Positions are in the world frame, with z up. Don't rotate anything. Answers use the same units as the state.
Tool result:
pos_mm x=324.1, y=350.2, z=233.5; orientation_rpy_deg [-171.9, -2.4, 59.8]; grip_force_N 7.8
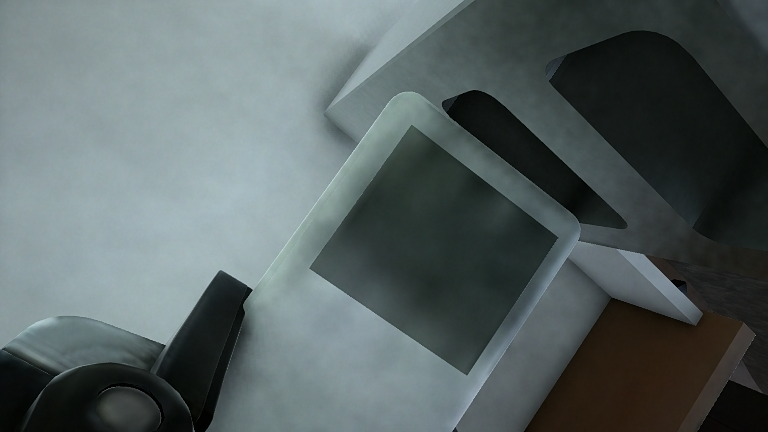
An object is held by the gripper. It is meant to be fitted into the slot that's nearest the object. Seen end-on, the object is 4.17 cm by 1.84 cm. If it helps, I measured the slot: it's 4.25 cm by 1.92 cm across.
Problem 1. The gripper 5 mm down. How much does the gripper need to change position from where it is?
x=0.0, y=0.0, z=-5.0
